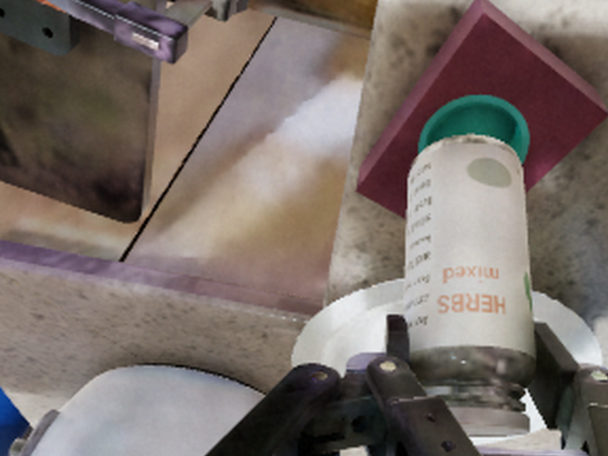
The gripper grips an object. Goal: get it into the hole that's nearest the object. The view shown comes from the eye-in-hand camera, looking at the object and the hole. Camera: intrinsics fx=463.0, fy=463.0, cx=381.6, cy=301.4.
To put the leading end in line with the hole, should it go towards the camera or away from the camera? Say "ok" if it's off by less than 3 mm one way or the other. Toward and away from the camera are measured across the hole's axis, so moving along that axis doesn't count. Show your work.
Leading end at (464, 168), hole at (472, 148)
Gap along the axis ≈ 37.9 mm
Pushed straight in, it lands at (460, 123)
Its miss has a component of 27.2 px towards the camera
Scale that way ≈ 1.92 px/mm
Offset = 27.2 / 1.92 = 14.2 mm
Answer: away

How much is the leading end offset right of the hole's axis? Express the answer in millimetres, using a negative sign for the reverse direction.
-4.6

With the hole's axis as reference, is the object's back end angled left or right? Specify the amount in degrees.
left, 4 degrees

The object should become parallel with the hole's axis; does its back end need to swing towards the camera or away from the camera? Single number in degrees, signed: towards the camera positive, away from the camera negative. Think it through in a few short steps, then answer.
Leading end at (464, 168)
50 mm back along its center line: (465, 279)
If it were straight, that would be at (471, 250)
The difference has a component of 34.1 px away from the camera
At about 2.0 px/mm, that's 34.1 / 2.0 = 17.0 mm
Its back end leans asin(17.0 / 50) = 20° that way, so its leading end points towards the camera
Answer: +20

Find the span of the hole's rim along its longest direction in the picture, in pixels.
99 px

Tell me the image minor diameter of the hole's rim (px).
85 px

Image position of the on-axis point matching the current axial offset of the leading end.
(478, 195)
